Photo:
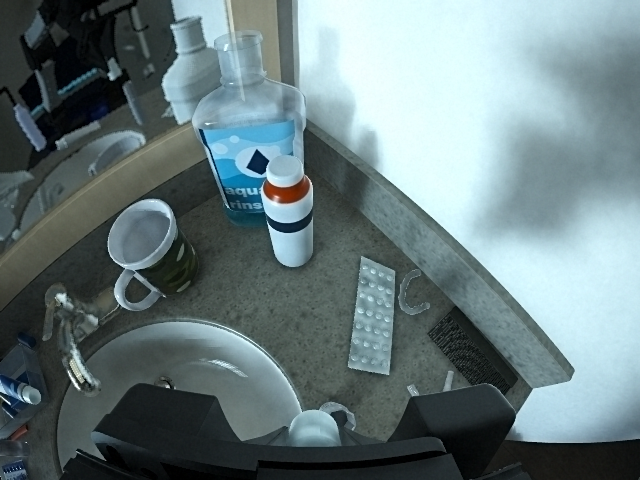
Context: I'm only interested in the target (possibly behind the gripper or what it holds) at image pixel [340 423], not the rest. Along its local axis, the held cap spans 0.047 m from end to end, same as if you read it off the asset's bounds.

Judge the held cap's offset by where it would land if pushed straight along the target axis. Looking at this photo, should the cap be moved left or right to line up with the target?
It should be moved right.

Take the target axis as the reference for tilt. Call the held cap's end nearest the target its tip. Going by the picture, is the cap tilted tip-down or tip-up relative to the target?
tip-up

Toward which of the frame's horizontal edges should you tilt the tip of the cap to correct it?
Toward the bottom edge
